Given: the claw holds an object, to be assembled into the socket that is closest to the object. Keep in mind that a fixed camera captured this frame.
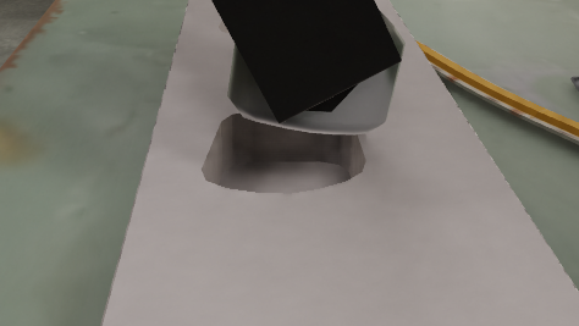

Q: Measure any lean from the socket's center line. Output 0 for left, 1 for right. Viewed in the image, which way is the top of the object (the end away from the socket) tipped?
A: 1
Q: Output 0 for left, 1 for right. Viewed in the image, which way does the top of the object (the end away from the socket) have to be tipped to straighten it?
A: 0
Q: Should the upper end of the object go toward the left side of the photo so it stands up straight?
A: Yes
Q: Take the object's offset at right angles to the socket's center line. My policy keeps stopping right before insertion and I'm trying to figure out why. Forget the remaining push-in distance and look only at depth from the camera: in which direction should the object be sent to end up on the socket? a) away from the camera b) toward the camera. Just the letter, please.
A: a
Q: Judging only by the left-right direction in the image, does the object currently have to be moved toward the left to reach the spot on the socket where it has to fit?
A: Yes
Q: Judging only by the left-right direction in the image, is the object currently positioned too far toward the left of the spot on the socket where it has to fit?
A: No
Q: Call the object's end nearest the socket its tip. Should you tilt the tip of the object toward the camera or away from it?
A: away
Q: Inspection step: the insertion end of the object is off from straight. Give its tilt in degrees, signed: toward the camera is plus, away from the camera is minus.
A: 11°
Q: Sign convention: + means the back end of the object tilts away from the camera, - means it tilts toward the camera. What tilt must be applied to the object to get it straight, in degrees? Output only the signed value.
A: -11
